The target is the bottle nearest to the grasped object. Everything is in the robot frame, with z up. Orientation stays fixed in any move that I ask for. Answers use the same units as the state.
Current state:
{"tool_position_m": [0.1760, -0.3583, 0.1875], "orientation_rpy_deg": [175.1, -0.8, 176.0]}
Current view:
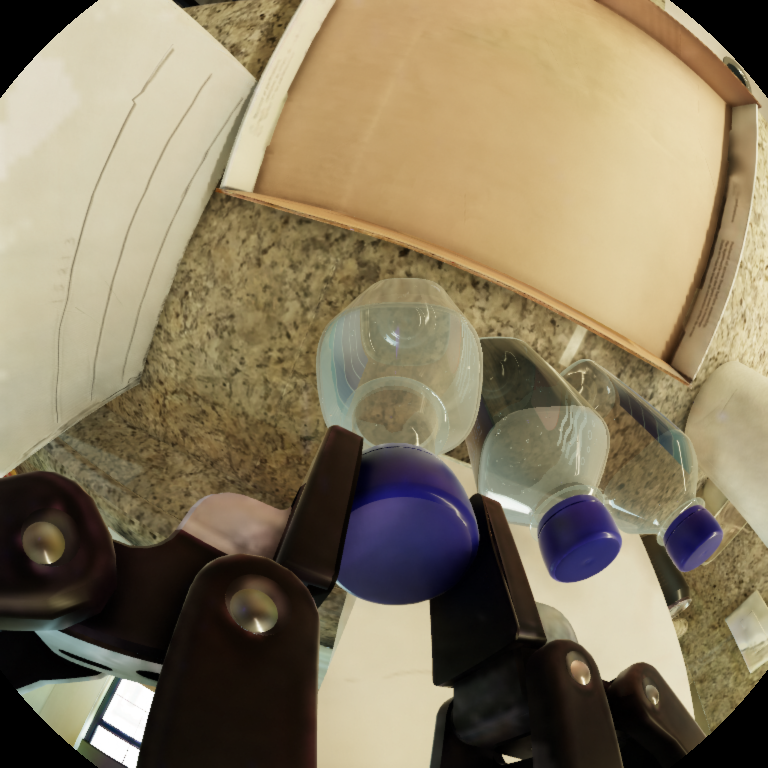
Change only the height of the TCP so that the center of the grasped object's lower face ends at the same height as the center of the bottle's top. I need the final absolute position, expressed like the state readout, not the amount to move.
[0.1760, -0.3583, 0.1775]
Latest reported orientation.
[175.1, -0.8, 176.0]
